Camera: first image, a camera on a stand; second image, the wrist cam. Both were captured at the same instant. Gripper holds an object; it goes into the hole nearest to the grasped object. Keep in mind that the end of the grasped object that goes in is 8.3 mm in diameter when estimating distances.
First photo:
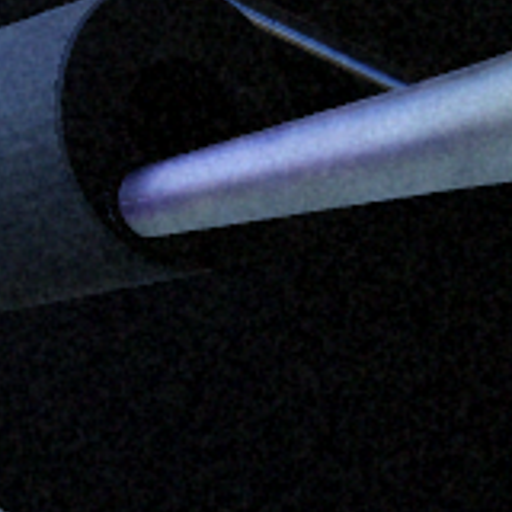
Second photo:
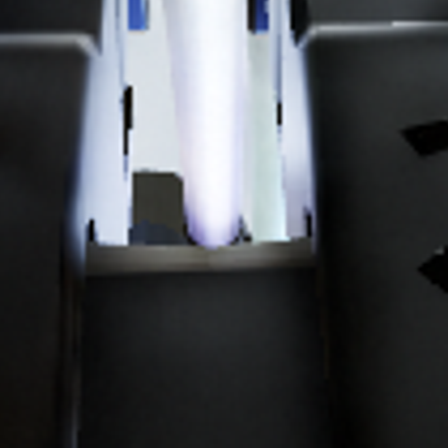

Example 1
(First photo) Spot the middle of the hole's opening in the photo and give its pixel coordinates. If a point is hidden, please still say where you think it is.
(182, 123)
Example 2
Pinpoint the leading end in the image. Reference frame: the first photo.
(138, 202)
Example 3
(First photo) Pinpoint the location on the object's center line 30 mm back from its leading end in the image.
(436, 135)
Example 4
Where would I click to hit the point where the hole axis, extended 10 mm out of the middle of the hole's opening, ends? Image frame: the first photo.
(268, 99)
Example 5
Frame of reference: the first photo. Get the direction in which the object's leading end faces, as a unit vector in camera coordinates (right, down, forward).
[-0.58, 0.13, 0.81]
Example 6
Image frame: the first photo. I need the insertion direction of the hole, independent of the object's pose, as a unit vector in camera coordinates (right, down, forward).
[-0.54, 0.13, 0.83]
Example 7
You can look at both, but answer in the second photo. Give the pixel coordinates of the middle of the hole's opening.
(142, 267)
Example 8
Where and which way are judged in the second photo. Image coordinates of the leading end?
(214, 230)
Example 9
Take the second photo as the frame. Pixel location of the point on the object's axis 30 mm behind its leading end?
(207, 38)
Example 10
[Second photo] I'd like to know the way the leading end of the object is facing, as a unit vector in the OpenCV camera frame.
[-0.02, 0.69, 0.72]
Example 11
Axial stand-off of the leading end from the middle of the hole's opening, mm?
0 mm
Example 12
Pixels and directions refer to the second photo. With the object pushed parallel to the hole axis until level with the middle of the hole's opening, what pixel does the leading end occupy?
(214, 232)
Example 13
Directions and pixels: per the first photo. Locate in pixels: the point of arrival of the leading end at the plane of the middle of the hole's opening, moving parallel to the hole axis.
(135, 203)
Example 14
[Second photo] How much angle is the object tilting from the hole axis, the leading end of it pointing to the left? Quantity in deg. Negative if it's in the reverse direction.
-2.0
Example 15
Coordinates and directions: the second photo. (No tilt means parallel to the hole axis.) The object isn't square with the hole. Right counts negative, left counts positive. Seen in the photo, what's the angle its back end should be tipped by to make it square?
-2.0°
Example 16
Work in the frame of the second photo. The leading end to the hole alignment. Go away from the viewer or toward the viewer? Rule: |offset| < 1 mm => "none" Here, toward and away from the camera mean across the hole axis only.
toward
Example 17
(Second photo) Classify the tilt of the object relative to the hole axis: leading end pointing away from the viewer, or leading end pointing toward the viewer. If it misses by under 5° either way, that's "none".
none
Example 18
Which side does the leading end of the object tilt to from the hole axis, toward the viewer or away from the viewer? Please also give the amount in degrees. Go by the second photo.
toward, 0.9°
